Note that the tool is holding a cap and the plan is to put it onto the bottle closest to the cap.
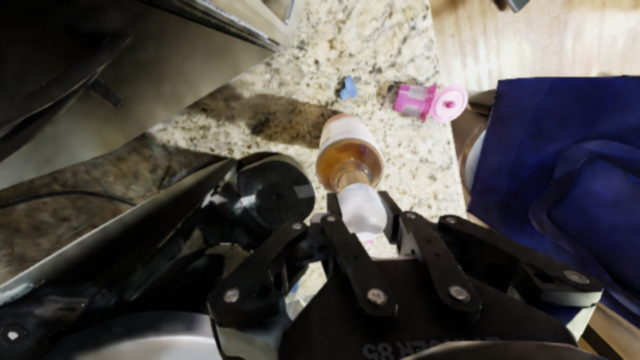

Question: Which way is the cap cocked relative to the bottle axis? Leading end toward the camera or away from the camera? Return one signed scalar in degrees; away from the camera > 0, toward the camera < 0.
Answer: 3
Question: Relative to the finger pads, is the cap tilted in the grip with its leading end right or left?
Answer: right
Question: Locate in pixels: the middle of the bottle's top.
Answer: (356,197)
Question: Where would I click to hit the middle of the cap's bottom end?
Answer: (357,203)
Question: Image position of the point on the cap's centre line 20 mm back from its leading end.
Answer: (361,217)
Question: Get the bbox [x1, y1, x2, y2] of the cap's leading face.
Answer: [336, 183, 379, 221]
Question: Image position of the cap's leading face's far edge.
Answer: (361,221)
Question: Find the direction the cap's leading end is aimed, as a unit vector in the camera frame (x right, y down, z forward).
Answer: [0.04, -0.37, 0.93]
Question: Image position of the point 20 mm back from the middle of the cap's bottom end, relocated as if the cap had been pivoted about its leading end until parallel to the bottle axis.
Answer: (360,219)
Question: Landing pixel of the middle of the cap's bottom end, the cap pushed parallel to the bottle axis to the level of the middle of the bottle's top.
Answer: (356,198)
